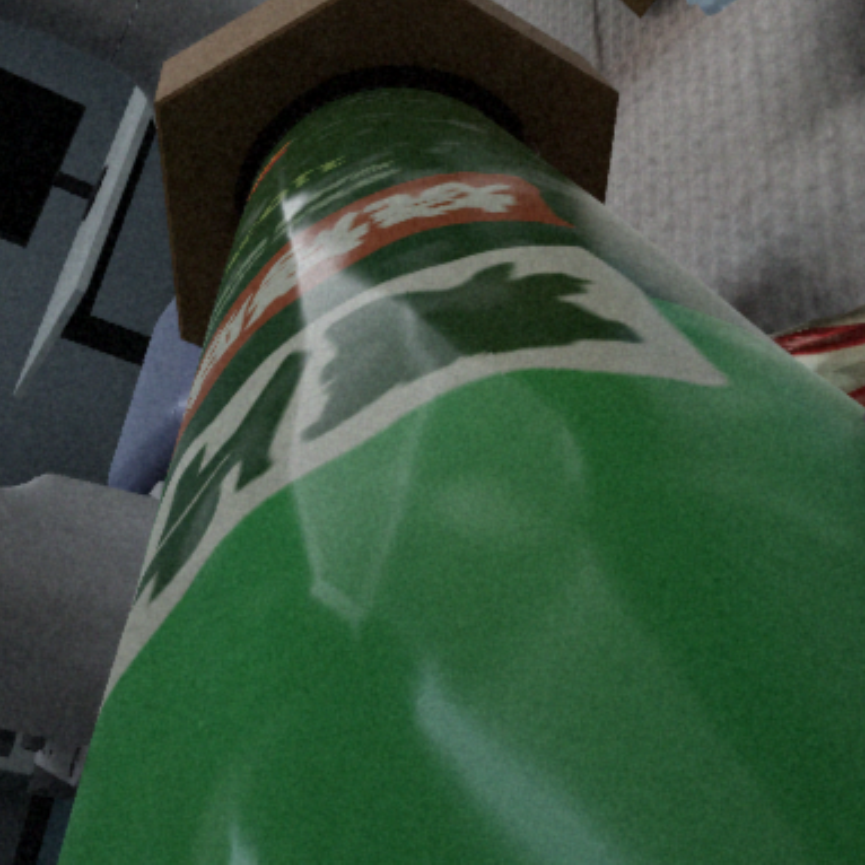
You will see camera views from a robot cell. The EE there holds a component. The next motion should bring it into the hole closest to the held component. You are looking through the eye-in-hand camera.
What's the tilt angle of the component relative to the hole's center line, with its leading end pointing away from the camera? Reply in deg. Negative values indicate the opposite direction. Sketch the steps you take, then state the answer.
Leading end at (396, 237)
50 mm back along its center line: (417, 308)
If it were straight, that would be at (431, 361)
The difference has a component of 51.4 px nearer to the camera
At about 4.59 px/mm, that's 51.4 / 4.59 = 11.2 mm
Its rear end leans asin(11.2 / 50) = 13° that way, so its leading end points further from the camera
Answer: 13
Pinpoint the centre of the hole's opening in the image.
(394, 220)
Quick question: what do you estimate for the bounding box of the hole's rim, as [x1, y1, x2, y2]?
[231, 64, 547, 353]
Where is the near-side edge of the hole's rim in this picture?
(350, 71)
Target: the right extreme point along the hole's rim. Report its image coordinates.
(546, 176)
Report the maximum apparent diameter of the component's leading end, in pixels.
303 px
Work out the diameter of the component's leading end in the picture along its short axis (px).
291 px
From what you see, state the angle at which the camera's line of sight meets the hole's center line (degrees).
27°
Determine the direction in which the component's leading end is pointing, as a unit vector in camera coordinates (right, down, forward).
[-0.11, -0.30, 0.95]
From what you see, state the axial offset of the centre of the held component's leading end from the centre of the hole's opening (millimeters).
8.0 mm
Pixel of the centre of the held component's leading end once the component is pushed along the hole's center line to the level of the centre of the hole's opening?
(391, 222)
